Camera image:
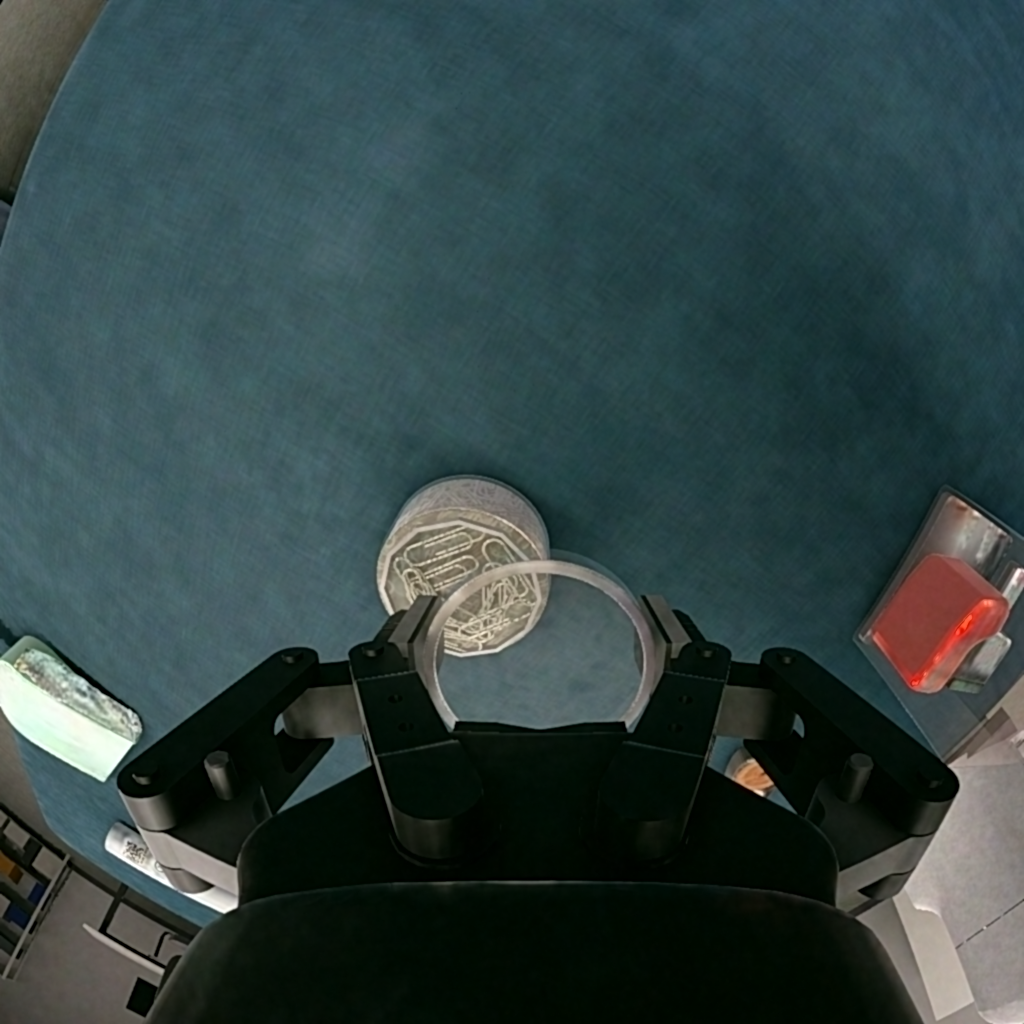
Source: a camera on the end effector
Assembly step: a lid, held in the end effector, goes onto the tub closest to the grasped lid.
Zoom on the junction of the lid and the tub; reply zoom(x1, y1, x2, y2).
zoom(200, 420, 720, 940)
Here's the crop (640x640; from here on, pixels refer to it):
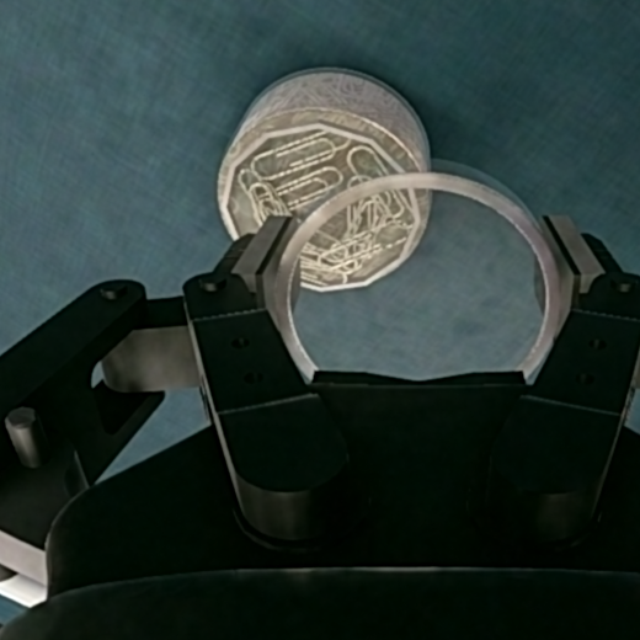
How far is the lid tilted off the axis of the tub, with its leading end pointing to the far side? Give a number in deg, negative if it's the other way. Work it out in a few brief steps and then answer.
Leading end at [418, 286]
10 mm back along its center line: [418, 307]
If it were straight, that would be at [418, 316]
The difference has a component of 7.7 px to the near side
At about 3.41 px/mm, that's 7.7 / 3.41 = 2.3 mm
Its tail end leans asin(2.3 / 10) = 13° that way, so its leading end points to the far side
=> 13
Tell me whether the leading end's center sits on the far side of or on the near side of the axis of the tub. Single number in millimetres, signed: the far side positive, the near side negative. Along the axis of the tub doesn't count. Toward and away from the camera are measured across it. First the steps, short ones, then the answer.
Leading end at [418, 286], tub at [319, 214]
Gap along the axis ≈ 29.6 mm
Pushed straight on, it lands at [417, 214]
Its miss has a component of 10.8 px to the near side
Scale that way ≈ 3.07 px/mm
Offset = 10.8 / 3.07 = 3.5 mm
=> -3.5
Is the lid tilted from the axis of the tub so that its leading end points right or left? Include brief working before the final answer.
Leading end at [418, 286]
10 mm back along its center line: [418, 307]
If it were straight, that would be at [418, 316]
The difference has a component of 1.7 px left
At about 4.66 px/mm, that's 1.7 / 4.66 = 0.4 mm
Its tail end leans asin(0.4 / 10) = 2° that way, so its leading end points right
=> right
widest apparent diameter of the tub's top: 198 px
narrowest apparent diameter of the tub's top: 162 px
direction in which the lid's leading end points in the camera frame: [0.05, -0.19, 0.98]
